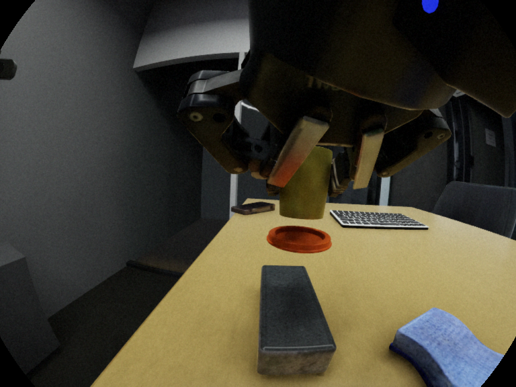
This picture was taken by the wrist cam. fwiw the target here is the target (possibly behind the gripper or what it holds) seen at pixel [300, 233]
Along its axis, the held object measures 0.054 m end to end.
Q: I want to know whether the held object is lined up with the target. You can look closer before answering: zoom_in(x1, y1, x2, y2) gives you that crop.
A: zoom_in(240, 150, 390, 300)
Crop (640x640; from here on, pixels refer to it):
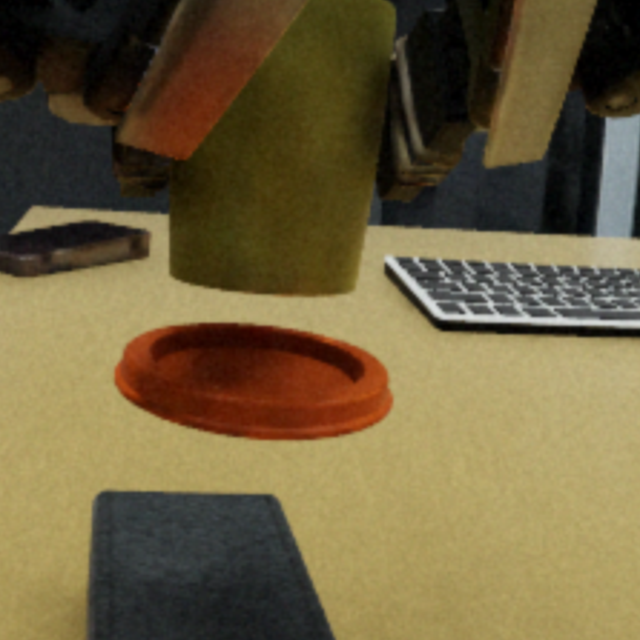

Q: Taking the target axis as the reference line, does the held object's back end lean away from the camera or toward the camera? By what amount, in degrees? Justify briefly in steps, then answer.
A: If it were straight, the held object would be seen about 78° from end-on
It's seen about 83° from end-on
Its back end leans 83 - 78 = 5° away from the camera, so its bottom points toward the camera
=> 5 deg away

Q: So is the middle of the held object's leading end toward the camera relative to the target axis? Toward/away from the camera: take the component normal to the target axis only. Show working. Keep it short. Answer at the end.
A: Bottom at [262, 283], target at [257, 357]
Gap along the axis ≈ 11.9 mm
Pushed straight in, it lands at [256, 342]
Its miss has a component of 14.9 px away from the camera
Scale that way ≈ 1.48 px/mm
Offset = 14.9 / 1.48 = 10.1 mm
=> no
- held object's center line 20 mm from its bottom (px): [270, 179]
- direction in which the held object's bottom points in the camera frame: [-0.07, 1.00, 0.02]
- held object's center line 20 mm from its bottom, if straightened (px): [271, 180]
